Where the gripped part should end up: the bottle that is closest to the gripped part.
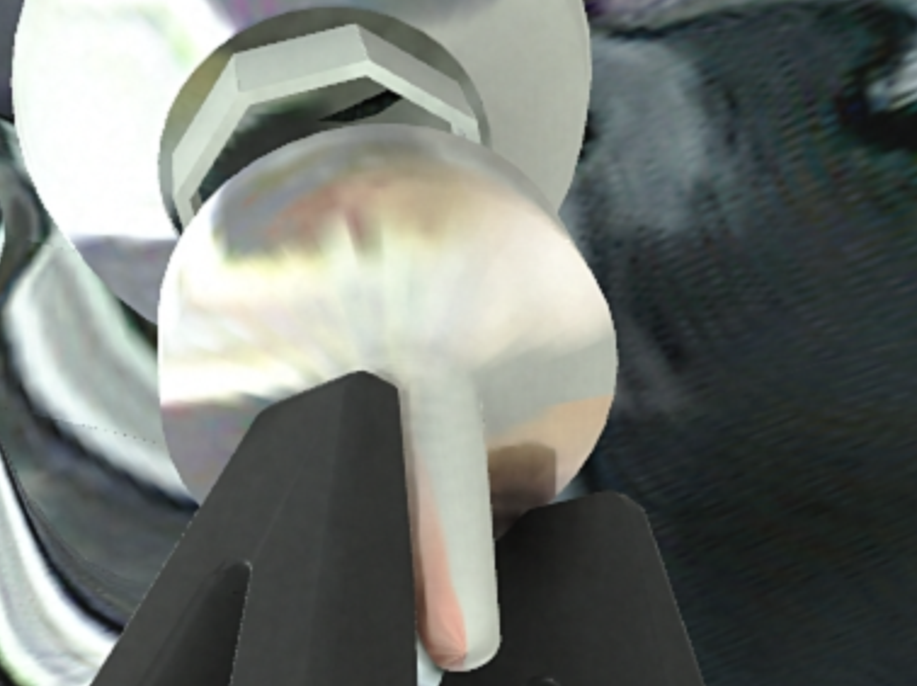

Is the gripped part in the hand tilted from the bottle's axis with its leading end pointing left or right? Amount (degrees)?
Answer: Left, 0.5 deg
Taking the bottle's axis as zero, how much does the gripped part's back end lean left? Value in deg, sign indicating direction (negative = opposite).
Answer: -0.5
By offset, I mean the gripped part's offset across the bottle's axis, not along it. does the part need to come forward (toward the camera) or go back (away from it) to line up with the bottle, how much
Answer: forward, 2.8 mm
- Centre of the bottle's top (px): [340, 216]
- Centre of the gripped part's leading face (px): [370, 314]
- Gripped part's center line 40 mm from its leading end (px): [461, 635]
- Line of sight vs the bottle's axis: 27.8 deg
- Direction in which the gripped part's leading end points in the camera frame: [-0.16, -0.48, 0.87]
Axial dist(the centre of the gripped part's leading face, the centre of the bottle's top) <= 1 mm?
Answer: No
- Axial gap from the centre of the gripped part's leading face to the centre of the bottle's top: 14.1 mm
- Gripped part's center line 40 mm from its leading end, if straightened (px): [455, 636]
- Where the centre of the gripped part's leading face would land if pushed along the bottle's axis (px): [351, 239]
